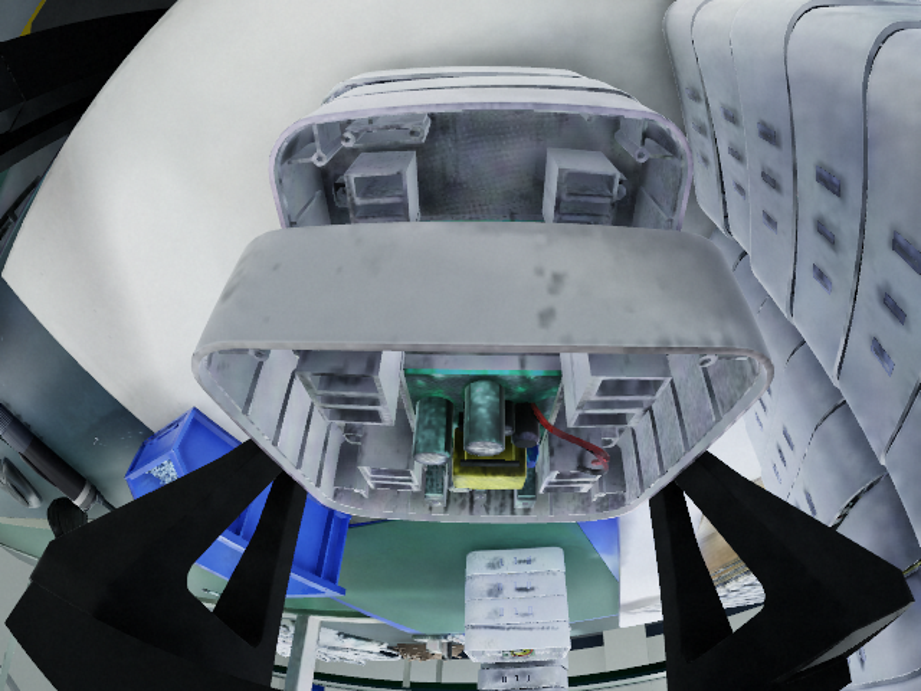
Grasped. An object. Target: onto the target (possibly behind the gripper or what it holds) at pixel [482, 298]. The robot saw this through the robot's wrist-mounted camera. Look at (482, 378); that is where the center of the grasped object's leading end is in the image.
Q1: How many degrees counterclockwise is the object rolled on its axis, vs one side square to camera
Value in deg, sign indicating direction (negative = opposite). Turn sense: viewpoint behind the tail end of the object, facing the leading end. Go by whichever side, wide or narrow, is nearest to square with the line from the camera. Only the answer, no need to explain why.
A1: 0
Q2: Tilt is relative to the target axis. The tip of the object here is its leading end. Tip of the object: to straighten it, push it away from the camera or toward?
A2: Away
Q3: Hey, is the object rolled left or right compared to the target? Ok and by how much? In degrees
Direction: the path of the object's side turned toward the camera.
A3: 1° right
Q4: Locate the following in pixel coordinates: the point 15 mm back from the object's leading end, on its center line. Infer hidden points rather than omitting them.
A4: (481, 436)
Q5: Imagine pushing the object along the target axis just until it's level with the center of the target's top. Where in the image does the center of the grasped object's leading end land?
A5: (482, 338)
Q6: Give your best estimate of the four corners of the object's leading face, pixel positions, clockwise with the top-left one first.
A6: (219, 231), (747, 236), (616, 450), (344, 446)
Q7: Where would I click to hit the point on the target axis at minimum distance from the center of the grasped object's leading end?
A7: (483, 337)
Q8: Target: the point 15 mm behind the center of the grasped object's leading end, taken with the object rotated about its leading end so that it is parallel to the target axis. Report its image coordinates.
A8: (482, 428)
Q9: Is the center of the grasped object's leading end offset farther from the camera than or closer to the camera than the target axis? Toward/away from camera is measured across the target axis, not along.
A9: farther
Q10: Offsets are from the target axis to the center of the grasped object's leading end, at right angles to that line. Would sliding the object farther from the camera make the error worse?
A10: Yes
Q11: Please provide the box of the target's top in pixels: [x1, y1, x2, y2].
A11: [253, 116, 705, 419]
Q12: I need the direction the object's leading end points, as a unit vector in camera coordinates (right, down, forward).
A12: [0.04, -0.81, 0.58]
